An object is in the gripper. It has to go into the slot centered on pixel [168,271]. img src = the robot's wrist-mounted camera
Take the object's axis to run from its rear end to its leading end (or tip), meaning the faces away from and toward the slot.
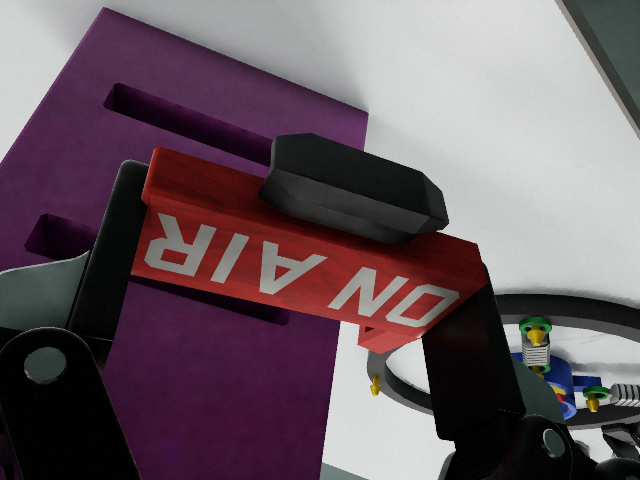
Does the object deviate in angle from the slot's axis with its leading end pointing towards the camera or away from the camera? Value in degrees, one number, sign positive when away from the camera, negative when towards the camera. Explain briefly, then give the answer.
If it were straight, the object would be seen about 30° from end-on
It's seen about 39° from end-on
Its rear end leans 39 - 30 = 9° away from the camera, so its leading end points towards the camera
Final answer: -9

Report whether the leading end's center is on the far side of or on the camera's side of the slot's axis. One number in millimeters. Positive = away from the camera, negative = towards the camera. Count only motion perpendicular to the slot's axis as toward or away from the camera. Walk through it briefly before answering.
Leading end at (286, 289), slot at (168, 271)
Gap along the axis ≈ 31.5 mm
Pushed straight in, it lands at (253, 334)
Its miss has a component of 23.9 px towards the camera
Scale that way ≈ 3.23 px/mm
Offset = 23.9 / 3.23 = 7.4 mm
Final answer: -7.4

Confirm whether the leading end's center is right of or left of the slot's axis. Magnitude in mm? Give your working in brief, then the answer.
Leading end at (286, 289), slot at (168, 271)
Gap along the axis ≈ 31.5 mm
Pushed straight in, it lands at (253, 334)
Its miss has a component of 103.3 px right
Scale that way ≈ 3.53 px/mm
Offset = 103.3 / 3.53 = 29.3 mm
Final answer: right, 29.3 mm

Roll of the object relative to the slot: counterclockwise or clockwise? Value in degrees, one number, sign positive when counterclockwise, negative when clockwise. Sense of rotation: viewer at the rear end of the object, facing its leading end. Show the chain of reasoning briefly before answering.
Across its leading end, its midline runs from (125, 252) to (417, 320)
Matched to the slot, that would run from (130, 236) to (418, 335)
So it's rolled about 7° counterclockwise
Final answer: 7
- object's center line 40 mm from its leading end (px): (367, 178)
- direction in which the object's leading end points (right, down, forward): [-0.42, 0.58, 0.70]
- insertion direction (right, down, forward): [-0.35, 0.48, 0.80]
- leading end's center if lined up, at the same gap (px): (184, 213)
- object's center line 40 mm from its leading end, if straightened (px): (353, 197)
